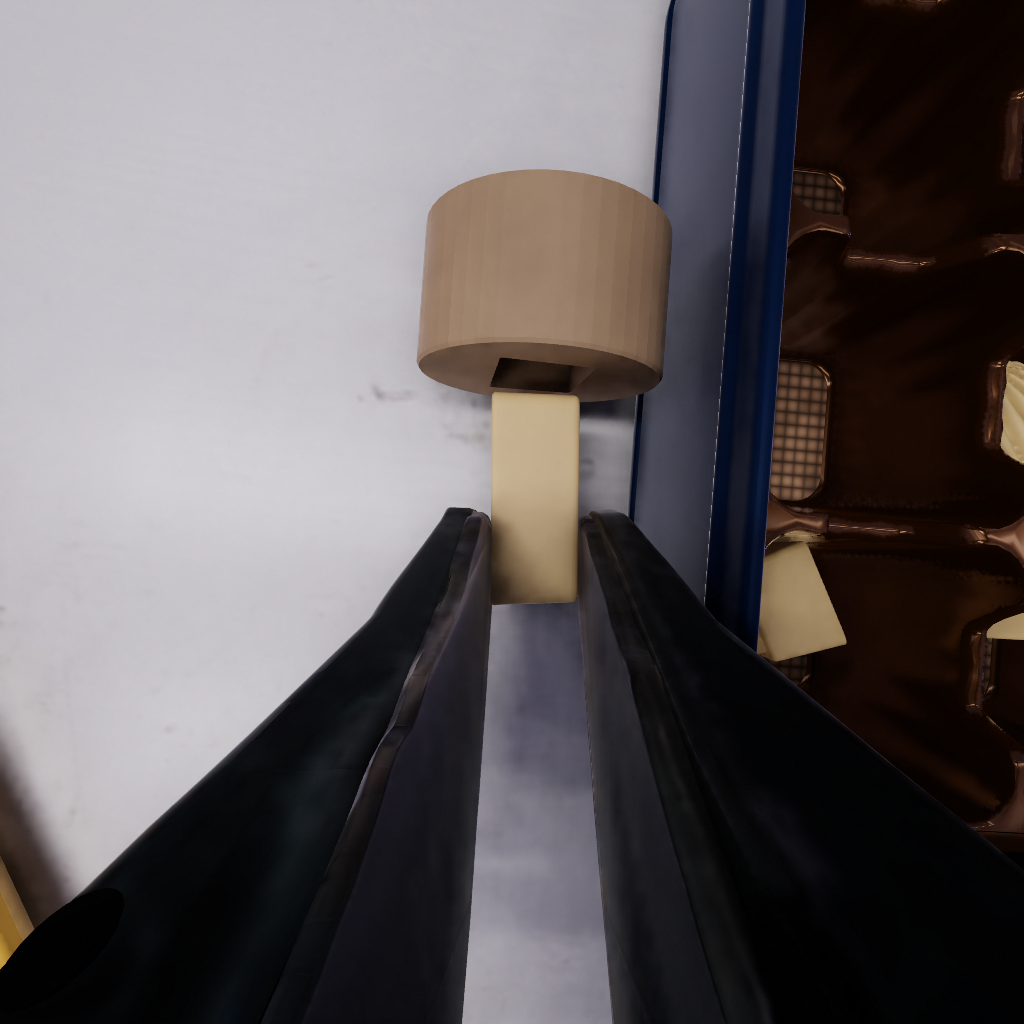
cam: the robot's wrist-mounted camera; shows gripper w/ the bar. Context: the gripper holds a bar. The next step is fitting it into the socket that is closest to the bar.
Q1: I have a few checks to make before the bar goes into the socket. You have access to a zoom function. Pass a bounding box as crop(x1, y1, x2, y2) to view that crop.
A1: crop(400, 340, 720, 660)
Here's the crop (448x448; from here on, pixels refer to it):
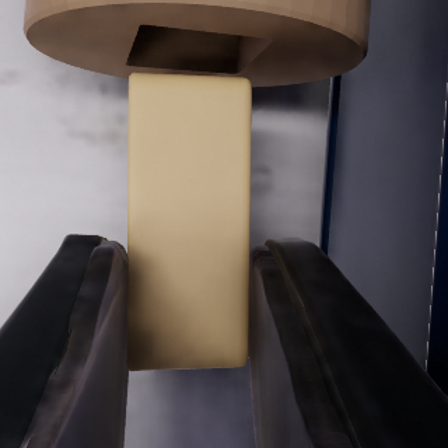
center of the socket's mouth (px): x=193, y=53
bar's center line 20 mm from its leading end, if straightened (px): x=181, y=238
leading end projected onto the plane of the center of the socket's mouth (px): x=193, y=60

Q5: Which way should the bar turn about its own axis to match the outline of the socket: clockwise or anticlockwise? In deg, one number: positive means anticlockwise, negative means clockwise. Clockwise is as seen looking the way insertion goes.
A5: -10

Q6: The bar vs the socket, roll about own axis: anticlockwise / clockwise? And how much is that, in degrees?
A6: 10 deg anticlockwise
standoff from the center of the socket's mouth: 3 mm
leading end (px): x=192, y=83

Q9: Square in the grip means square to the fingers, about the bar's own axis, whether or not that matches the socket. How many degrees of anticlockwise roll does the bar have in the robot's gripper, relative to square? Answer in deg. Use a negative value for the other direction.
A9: 3
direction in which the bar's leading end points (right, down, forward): [0.00, -1.00, -0.03]
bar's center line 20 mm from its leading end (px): x=191, y=238

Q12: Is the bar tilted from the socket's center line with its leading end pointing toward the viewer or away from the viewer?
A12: toward

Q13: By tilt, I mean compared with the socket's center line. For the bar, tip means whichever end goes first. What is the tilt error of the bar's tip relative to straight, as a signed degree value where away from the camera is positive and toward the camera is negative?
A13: -2°
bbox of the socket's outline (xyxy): [125, 24, 271, 73]
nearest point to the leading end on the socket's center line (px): x=191, y=77

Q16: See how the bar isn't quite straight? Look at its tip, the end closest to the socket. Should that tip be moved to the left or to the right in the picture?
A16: Right

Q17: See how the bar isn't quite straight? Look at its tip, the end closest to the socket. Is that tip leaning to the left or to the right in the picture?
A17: Left

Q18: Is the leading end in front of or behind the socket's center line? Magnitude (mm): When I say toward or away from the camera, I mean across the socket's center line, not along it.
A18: 4 mm behind
